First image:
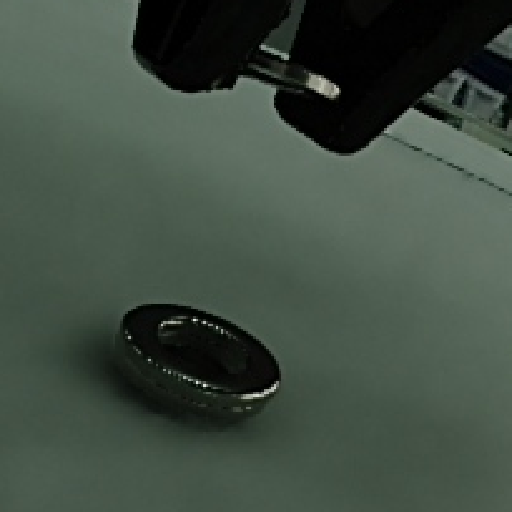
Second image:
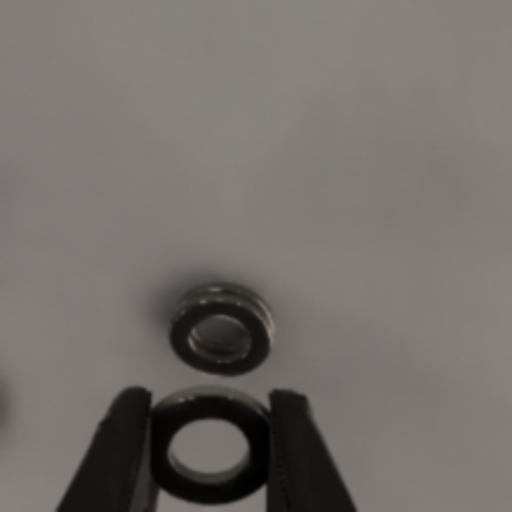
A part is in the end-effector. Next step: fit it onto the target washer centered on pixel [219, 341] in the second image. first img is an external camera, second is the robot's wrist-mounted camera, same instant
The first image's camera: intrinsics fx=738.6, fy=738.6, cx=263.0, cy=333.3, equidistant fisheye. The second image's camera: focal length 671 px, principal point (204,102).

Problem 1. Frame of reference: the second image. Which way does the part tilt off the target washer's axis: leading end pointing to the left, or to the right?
Left
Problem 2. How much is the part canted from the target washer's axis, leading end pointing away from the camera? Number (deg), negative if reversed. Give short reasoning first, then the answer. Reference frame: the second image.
If it were straight, the part would be seen about 53° from end-on
It's seen about 45° from end-on
Its back end leans 53 - 45 = 8° nearer to the camera, so its leading end points further from the camera
So: 8
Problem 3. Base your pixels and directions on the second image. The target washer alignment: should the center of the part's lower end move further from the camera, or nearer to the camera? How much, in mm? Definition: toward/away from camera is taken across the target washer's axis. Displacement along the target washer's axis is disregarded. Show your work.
The second image: leading end at (209,441), target washer at (219,341)
The first image: leading end at (257,75), target washer at (203,344)
Let g be the gap along the axis, d the offset away from the second image's camera, and s the offset to the right in the second image
s ≈ -0.1 mm
In the second image it looks 13.4 mm out along the axis: 0.71 g + 0.7 d = 13.4
In the first image it looks 30.7 mm out along the axis: 0.9 g - 0.36 d + 0.24 s = 30.7
Solving: g = 29.7 mm, d = -11.0 mm
So: Further, 11.0 mm
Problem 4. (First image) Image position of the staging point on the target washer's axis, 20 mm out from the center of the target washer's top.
(269,185)
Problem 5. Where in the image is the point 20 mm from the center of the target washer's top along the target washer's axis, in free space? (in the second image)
(210,435)
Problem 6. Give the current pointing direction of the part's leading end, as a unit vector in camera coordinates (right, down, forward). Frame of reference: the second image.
[0.01, -0.31, 0.95]
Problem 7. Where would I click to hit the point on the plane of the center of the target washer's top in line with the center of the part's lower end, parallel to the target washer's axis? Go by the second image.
(223,295)
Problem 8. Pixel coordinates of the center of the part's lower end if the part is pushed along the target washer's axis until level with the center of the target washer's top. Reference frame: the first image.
(170,297)
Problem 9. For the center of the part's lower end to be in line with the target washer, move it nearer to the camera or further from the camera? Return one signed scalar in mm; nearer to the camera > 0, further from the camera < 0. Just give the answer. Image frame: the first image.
9.4
